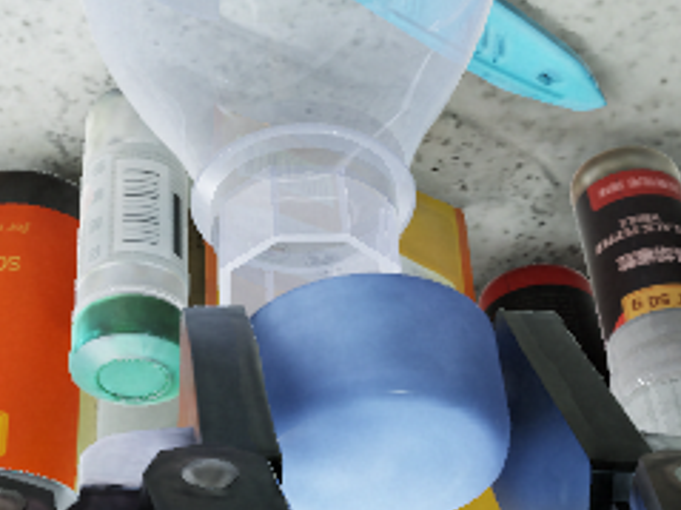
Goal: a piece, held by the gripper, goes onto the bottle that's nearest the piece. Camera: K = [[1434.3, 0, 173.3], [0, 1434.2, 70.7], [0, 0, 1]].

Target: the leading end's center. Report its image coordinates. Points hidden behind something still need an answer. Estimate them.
(360, 355)
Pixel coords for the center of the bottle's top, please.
(308, 291)
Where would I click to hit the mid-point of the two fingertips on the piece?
(363, 380)
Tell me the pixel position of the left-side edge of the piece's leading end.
(228, 367)
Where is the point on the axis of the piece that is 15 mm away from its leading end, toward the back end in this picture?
(376, 465)
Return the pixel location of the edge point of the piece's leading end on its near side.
(355, 271)
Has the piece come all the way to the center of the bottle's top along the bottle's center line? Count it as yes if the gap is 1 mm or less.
No
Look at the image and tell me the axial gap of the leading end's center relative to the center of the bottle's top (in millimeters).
22.1 mm
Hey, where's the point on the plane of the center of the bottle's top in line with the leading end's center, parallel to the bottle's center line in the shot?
(346, 213)
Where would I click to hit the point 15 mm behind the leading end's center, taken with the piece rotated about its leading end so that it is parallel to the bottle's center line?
(372, 467)
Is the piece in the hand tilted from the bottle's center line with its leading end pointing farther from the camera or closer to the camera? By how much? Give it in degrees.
Farther, 2°
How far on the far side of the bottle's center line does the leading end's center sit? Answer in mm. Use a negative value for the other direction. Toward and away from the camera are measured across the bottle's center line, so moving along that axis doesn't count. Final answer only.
-16.3
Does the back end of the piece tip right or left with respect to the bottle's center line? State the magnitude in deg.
Right, 2°
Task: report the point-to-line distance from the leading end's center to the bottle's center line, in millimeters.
17.4 mm
